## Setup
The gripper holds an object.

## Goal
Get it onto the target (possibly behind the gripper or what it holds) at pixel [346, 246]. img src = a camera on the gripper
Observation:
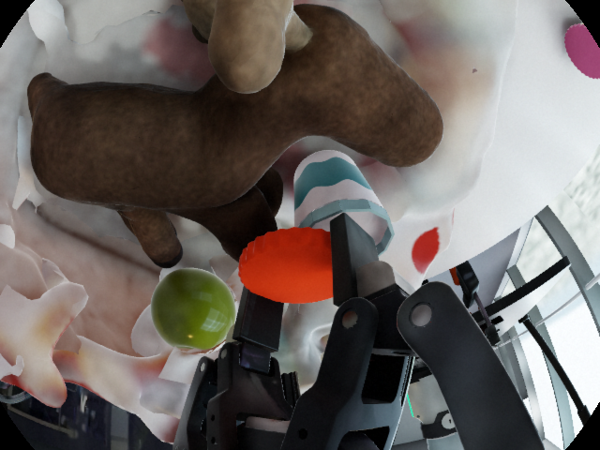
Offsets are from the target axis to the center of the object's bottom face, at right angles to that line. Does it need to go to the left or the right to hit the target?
right

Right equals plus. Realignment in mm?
22.0 mm

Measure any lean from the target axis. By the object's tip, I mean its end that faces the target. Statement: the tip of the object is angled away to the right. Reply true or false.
true

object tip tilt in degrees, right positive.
4

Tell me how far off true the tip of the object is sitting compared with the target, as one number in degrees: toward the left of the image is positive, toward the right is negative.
-4°
